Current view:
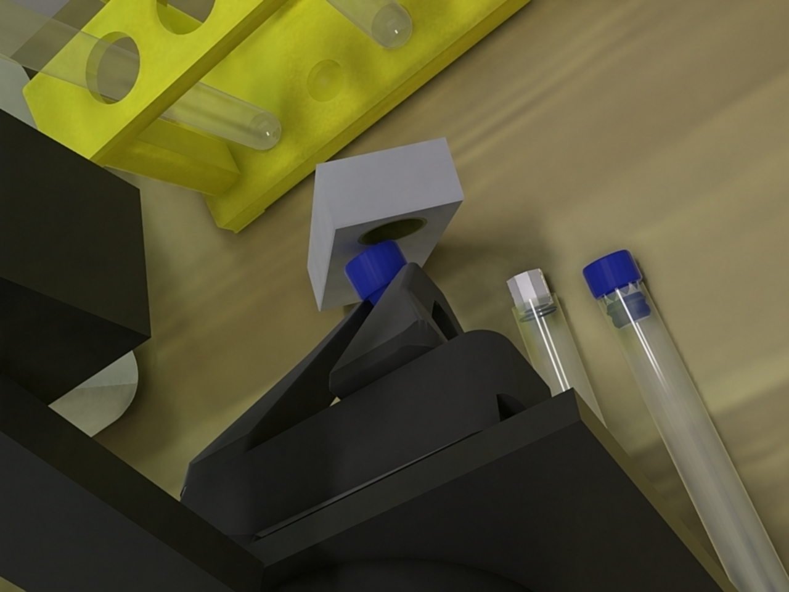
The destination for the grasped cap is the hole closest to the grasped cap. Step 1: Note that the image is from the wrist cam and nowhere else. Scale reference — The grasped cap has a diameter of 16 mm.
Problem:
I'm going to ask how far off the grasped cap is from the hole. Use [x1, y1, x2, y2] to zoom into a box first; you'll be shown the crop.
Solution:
[270, 170, 450, 350]
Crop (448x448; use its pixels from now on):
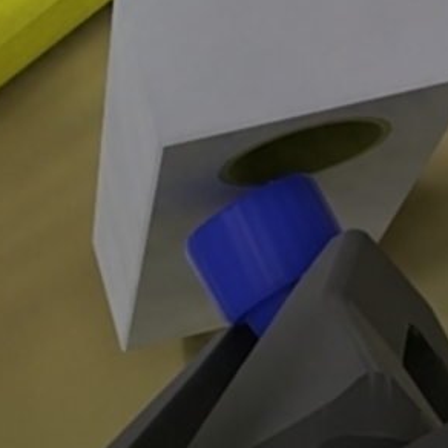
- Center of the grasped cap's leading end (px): (245, 209)
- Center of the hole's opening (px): (305, 152)
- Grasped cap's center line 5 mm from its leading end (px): (269, 249)
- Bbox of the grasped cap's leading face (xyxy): [180, 170, 310, 248]
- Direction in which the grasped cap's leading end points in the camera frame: [-0.50, -0.86, 0.11]
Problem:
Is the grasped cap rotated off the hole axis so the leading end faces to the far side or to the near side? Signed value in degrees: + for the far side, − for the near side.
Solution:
-4
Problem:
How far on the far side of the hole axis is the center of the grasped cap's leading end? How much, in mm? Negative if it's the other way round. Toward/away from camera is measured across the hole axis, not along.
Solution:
5
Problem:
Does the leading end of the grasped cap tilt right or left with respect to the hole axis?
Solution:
Left
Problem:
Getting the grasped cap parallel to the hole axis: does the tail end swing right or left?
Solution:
Left
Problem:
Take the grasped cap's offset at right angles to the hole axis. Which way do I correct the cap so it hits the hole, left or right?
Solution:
right
